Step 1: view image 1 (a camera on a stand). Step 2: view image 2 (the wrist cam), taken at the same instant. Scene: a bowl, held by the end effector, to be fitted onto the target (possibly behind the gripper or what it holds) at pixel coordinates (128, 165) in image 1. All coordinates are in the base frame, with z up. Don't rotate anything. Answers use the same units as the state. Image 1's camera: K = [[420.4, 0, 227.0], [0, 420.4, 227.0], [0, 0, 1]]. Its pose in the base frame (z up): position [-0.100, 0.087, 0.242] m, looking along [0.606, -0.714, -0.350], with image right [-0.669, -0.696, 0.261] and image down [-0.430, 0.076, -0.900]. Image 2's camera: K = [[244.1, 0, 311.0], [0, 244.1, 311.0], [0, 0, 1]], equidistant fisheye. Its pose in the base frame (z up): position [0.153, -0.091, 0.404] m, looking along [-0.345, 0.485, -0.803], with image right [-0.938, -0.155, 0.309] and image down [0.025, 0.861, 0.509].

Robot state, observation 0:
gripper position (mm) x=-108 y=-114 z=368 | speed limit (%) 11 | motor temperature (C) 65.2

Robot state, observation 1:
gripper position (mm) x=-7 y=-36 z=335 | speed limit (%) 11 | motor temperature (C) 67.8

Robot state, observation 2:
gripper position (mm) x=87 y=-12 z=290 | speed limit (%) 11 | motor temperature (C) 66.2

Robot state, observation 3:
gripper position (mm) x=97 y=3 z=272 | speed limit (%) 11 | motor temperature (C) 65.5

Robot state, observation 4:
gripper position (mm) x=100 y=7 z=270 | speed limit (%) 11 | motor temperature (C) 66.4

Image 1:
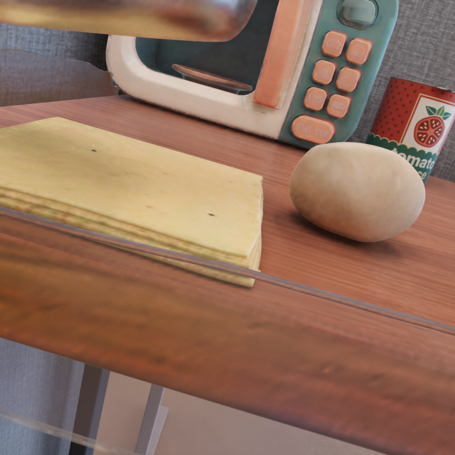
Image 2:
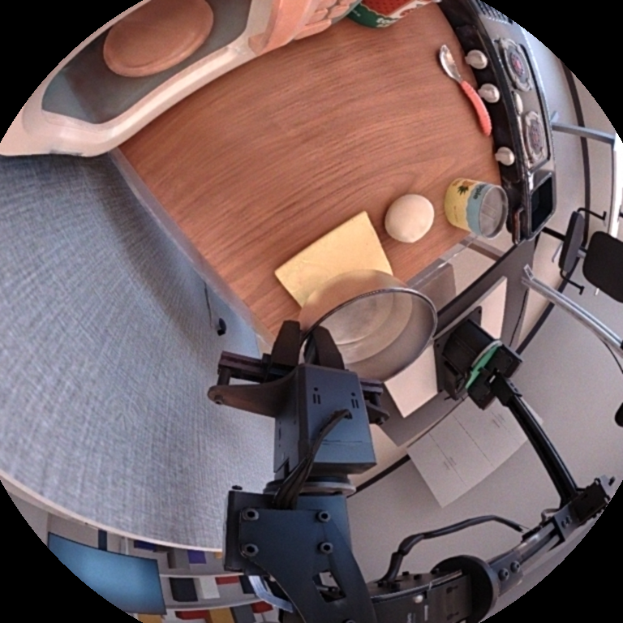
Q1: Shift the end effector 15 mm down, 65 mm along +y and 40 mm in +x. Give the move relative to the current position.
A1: x=40 y=65 z=-15
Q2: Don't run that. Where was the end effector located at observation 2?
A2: x=87 y=-12 z=290
